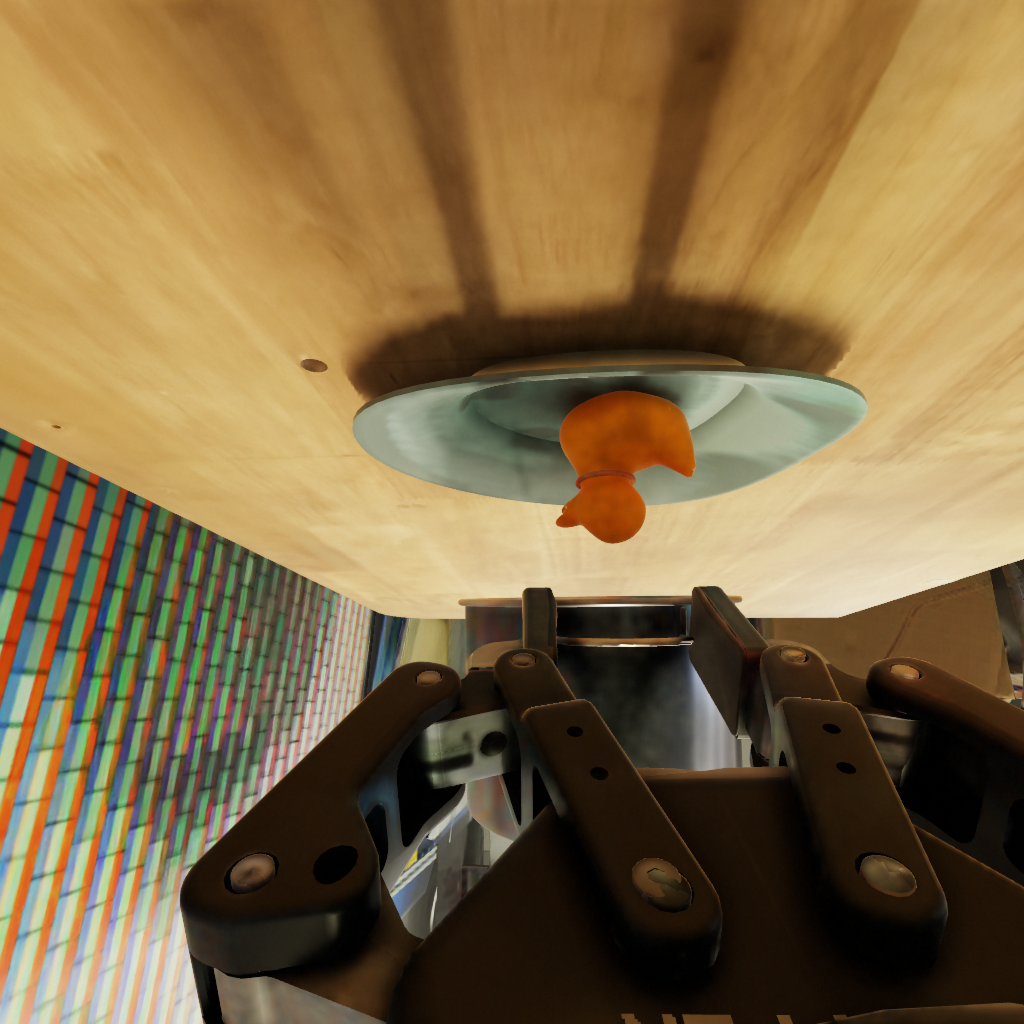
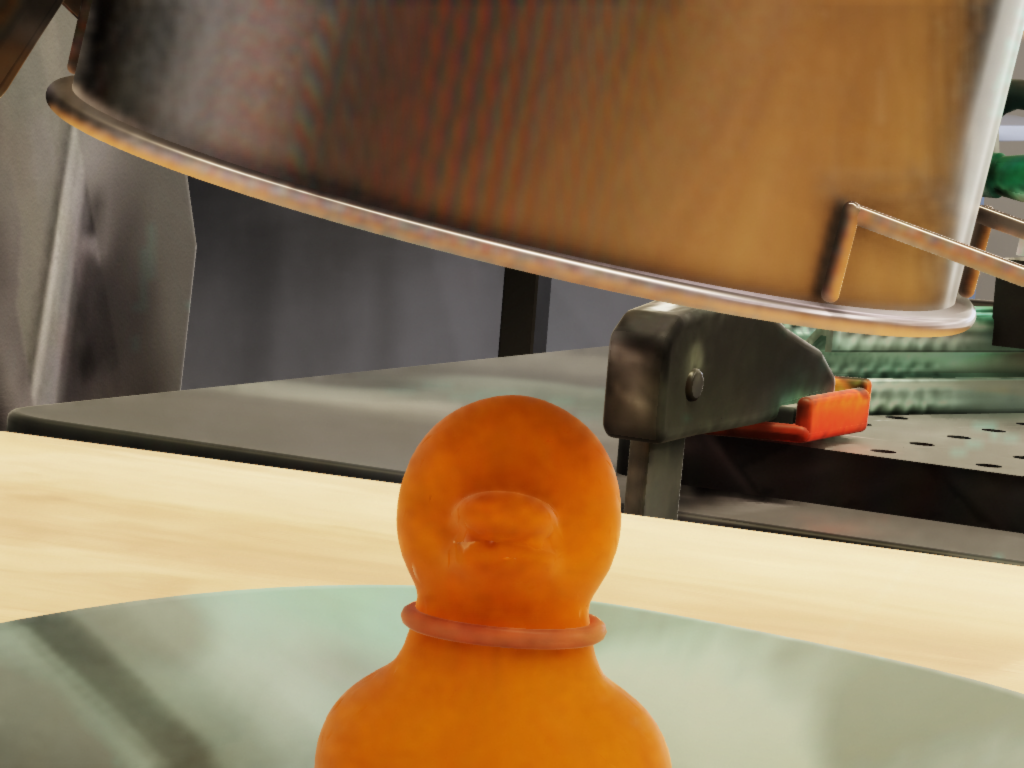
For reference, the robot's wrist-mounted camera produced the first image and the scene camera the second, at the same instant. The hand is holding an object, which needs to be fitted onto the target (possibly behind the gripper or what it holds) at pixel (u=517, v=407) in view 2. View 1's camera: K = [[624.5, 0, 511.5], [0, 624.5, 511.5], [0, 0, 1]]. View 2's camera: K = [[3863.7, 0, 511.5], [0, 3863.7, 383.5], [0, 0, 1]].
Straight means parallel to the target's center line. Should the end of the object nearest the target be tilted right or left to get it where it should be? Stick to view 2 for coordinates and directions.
right
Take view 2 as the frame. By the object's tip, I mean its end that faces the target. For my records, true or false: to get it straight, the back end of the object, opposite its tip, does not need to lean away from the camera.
False
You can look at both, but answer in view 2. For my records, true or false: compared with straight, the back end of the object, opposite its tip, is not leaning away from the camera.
True
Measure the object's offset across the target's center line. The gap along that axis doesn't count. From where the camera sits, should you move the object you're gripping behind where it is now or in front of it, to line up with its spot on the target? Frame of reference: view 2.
Behind
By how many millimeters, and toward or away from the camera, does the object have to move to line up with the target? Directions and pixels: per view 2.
6.6 mm away from the camera.
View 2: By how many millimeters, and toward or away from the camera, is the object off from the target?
6.6 mm toward the camera.
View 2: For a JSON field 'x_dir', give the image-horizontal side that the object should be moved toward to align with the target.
right
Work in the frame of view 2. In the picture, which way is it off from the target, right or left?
left
